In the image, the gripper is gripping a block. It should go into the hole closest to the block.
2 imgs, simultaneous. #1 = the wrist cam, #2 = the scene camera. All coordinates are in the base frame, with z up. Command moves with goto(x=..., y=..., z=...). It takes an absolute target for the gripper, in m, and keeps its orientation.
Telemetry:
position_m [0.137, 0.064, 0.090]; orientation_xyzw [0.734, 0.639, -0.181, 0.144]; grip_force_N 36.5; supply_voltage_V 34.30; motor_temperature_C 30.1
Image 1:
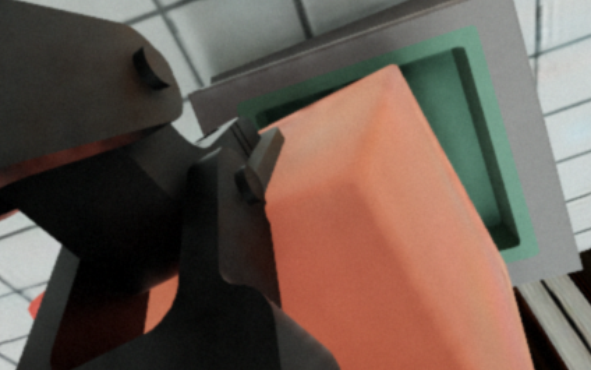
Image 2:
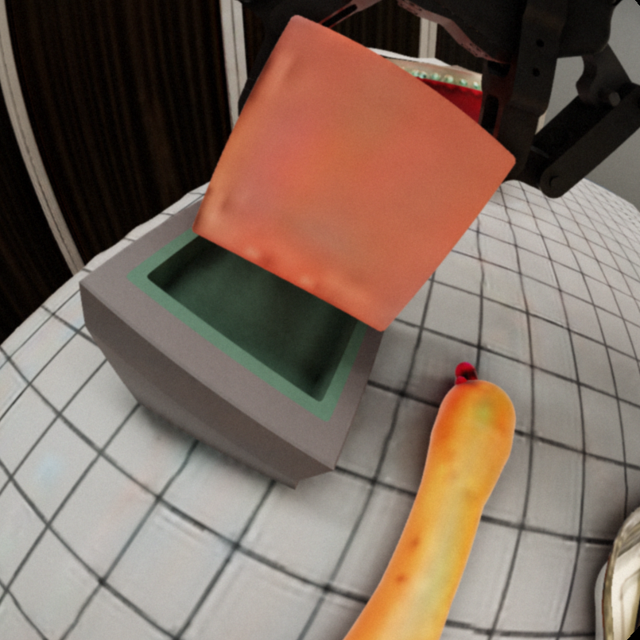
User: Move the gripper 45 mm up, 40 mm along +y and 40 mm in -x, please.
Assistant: goto(x=0.097, y=0.104, z=0.135)
